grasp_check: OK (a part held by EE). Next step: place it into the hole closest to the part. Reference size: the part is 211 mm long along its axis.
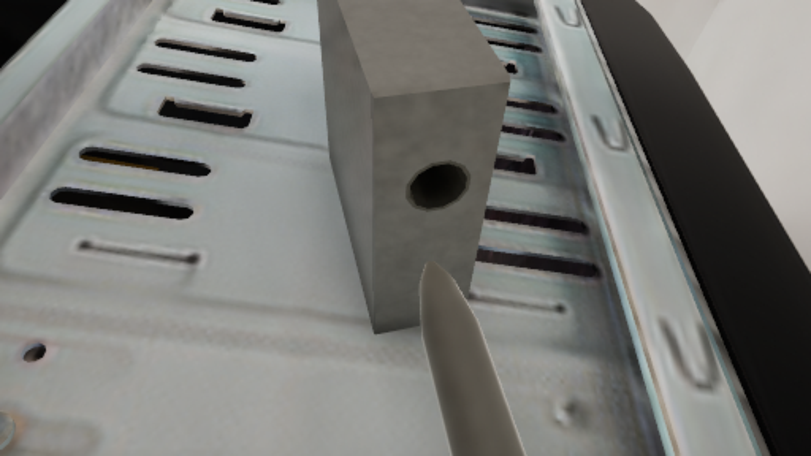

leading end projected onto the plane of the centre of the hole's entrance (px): (397, 172)
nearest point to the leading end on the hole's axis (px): (476, 276)
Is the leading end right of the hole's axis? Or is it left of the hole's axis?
left
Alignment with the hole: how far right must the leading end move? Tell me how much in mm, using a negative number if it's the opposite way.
4.0
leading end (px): (430, 265)
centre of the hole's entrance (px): (438, 187)
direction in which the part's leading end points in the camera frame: [-0.16, -0.61, 0.77]
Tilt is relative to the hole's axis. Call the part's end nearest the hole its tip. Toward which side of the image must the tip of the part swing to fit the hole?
Left
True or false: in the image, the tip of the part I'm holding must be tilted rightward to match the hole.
False
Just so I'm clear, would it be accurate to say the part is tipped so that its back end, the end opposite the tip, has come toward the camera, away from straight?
Yes
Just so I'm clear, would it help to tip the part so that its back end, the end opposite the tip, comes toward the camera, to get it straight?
No
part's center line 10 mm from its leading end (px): (452, 339)
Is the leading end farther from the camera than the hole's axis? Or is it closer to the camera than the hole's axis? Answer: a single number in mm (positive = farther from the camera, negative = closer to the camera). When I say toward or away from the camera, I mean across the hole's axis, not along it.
-5.0
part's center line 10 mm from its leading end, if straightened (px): (460, 348)
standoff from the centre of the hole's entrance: 14.4 mm
